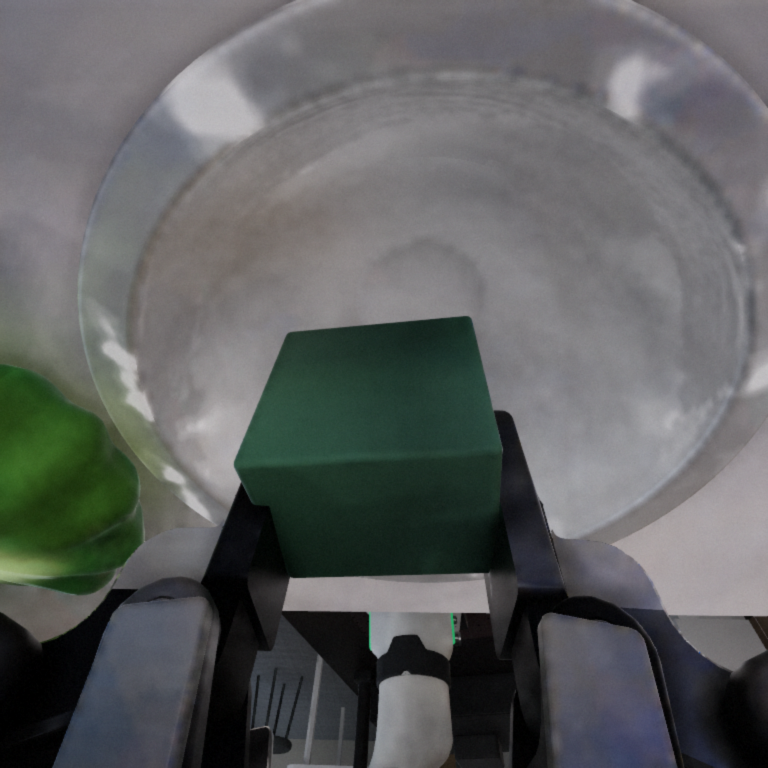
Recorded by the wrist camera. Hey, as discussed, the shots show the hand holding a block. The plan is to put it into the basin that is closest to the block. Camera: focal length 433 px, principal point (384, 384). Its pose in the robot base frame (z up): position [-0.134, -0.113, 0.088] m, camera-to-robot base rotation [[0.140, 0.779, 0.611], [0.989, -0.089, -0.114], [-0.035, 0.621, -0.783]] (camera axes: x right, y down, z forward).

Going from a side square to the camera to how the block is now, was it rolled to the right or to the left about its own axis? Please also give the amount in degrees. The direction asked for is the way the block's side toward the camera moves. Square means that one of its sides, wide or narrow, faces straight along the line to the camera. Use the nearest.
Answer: 10° left
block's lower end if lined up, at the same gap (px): (427, 437)
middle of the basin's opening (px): (426, 420)
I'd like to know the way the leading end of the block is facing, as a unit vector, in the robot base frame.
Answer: [0.01, 0.01, -1.00]
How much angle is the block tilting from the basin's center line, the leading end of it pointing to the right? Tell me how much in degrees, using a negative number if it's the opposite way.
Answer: 0
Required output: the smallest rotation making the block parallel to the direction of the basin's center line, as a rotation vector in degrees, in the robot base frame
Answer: [0, 0, 0]
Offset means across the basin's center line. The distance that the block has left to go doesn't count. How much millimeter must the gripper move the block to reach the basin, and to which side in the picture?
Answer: 9 mm to the right
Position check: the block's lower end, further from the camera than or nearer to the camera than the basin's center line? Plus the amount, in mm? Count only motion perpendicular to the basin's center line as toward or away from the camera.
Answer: 17 mm nearer
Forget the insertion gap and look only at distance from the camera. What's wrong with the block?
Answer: Too close to the camera.
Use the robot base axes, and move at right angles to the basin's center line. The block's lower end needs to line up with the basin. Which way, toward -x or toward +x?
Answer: +x
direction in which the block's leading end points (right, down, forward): [0.04, -0.62, 0.79]
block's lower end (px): (386, 383)
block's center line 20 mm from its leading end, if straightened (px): (382, 451)
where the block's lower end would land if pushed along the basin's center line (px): (387, 367)
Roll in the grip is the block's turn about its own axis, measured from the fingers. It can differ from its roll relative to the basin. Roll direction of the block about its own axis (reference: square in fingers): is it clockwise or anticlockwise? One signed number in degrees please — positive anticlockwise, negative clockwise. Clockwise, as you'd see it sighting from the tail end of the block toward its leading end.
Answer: +7
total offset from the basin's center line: 19 mm
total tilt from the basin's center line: 0°
